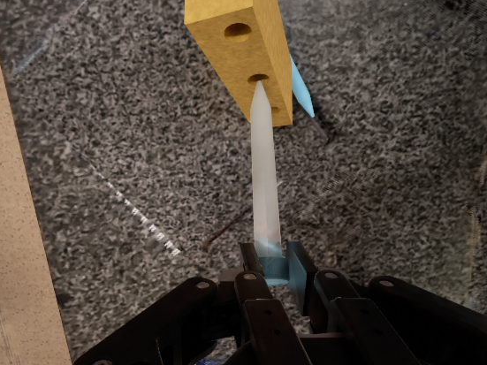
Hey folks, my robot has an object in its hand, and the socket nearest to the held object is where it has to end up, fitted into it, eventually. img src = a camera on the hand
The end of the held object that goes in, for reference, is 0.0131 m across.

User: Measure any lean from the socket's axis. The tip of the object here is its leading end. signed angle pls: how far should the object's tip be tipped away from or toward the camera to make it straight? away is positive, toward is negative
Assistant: -15°
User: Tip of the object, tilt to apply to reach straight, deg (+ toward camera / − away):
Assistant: 15°
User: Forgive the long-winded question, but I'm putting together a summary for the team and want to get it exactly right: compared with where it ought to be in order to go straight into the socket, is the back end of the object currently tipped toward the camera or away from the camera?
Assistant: Toward
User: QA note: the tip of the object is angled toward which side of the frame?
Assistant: Left
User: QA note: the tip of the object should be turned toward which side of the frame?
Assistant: Right
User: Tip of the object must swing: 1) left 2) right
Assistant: 2
